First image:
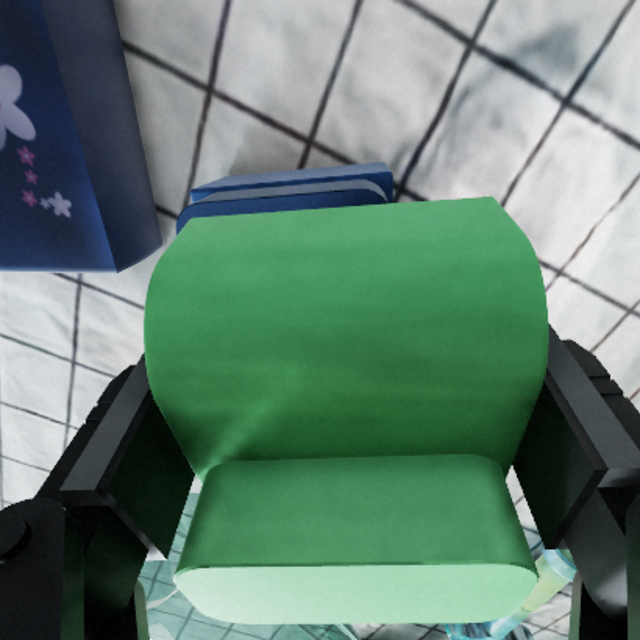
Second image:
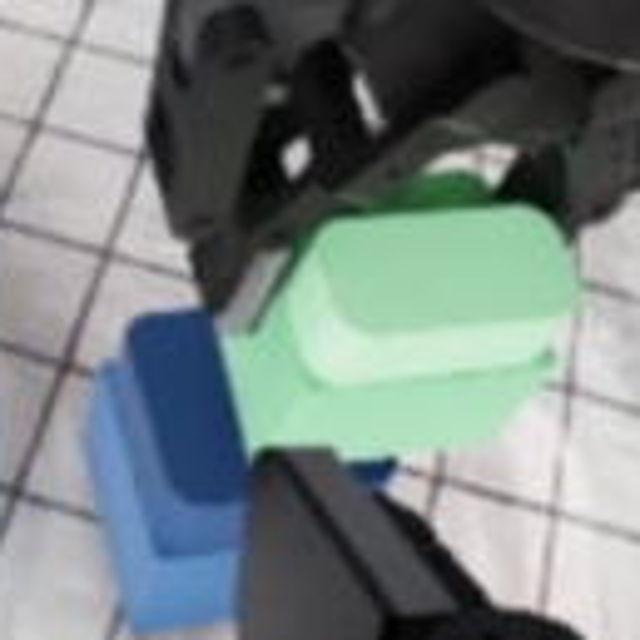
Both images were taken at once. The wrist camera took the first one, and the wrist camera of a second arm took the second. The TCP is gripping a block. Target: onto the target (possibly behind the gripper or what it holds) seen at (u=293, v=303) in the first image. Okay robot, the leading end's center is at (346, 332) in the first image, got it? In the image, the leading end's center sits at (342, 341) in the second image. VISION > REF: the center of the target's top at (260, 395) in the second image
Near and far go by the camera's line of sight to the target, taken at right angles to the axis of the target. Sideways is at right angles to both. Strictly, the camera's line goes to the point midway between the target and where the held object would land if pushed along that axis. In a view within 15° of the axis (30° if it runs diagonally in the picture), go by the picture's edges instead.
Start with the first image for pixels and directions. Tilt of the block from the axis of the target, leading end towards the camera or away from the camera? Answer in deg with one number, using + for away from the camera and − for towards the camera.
-9

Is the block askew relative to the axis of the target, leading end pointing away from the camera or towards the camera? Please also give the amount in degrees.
towards, 9°

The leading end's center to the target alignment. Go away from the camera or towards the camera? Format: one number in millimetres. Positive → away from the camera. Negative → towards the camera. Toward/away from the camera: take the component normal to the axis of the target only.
4

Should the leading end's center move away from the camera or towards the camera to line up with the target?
away

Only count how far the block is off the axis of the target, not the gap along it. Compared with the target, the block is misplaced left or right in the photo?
Right

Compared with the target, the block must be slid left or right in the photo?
Left
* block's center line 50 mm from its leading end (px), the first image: (348, 515)
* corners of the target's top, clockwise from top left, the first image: (165, 203), (394, 184), (394, 383), (219, 389)
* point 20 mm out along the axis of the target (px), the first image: (281, 333)
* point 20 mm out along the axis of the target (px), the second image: (279, 344)
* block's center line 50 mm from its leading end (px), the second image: (418, 223)
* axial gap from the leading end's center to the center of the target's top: 19 mm
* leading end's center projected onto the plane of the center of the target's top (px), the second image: (322, 390)
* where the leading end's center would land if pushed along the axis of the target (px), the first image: (348, 303)

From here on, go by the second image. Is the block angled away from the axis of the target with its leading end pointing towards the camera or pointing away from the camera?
away

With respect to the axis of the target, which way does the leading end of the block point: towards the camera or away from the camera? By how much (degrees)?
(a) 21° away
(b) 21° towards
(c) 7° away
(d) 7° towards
c
